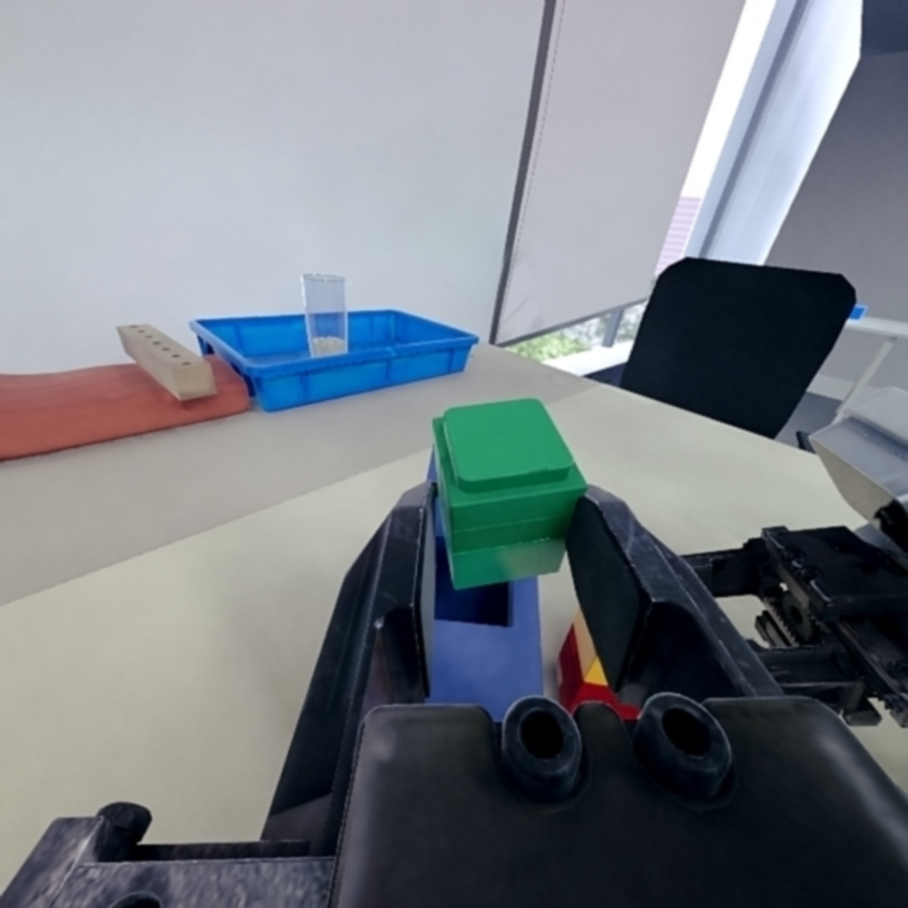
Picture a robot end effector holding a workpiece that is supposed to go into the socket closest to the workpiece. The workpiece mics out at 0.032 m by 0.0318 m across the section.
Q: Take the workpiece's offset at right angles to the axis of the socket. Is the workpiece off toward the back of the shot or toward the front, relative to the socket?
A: Toward the back

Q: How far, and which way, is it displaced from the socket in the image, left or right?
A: 8.0 mm right

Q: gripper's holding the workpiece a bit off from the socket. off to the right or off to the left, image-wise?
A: to the right

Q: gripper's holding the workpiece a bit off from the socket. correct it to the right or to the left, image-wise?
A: to the left

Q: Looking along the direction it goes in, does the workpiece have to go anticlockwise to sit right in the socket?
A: No

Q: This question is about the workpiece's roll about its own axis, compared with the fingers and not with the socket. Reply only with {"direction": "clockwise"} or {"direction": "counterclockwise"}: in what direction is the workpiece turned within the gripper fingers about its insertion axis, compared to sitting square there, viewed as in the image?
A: {"direction": "counterclockwise"}

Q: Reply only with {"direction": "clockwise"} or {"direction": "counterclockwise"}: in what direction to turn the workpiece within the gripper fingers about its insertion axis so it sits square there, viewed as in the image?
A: {"direction": "clockwise"}

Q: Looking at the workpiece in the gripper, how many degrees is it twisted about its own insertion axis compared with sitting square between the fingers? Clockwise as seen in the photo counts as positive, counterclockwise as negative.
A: -9°

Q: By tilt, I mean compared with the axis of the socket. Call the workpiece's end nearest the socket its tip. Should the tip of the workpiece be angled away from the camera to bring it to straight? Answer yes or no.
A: yes
